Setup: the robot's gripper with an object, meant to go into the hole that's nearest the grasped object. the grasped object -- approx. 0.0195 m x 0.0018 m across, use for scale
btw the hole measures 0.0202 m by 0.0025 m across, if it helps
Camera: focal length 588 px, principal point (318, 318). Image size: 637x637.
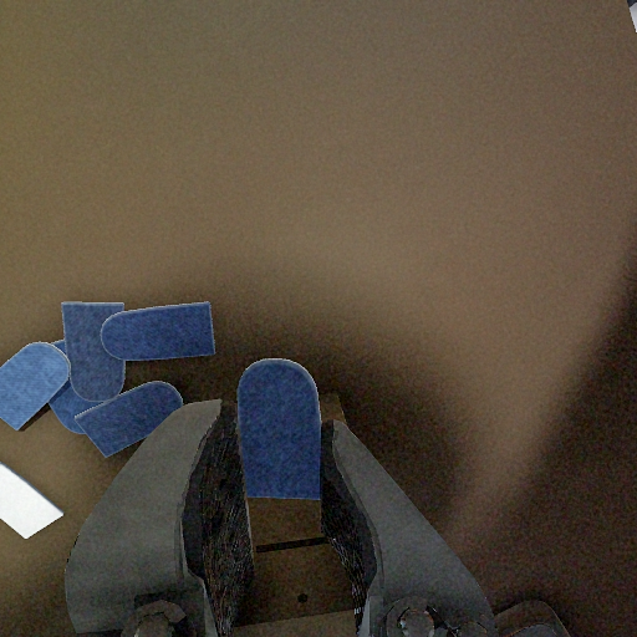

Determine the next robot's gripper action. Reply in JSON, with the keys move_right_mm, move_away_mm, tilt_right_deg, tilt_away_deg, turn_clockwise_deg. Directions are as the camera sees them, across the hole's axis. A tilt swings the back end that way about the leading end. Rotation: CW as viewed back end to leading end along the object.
{"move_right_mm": 1.5, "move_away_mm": 2.3, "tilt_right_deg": 0, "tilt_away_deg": 0, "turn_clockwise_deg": -13}
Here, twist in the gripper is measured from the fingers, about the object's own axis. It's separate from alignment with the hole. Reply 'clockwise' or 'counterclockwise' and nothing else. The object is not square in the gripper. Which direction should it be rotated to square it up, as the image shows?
counterclockwise
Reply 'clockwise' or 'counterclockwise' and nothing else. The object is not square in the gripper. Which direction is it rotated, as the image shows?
clockwise
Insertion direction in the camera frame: [0.05, 0.92, 0.40]
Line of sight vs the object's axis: 50°
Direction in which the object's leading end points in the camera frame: [0.04, 0.92, 0.40]
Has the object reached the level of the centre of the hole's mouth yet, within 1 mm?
No
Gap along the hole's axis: 17 mm
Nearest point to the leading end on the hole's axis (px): (291, 489)
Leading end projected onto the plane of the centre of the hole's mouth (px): (290, 551)
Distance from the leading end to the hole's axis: 3 mm
